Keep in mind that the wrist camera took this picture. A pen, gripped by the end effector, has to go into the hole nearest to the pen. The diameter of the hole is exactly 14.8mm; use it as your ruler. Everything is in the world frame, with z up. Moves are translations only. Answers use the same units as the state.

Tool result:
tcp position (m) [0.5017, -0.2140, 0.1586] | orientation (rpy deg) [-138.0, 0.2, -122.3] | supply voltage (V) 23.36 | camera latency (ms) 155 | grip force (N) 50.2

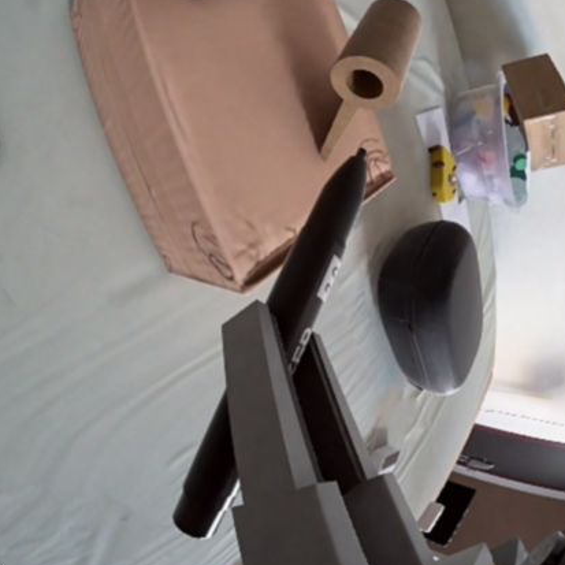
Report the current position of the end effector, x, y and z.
[0.5017, -0.2140, 0.1586]
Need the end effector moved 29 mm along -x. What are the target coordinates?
[0.4727, -0.2140, 0.1586]
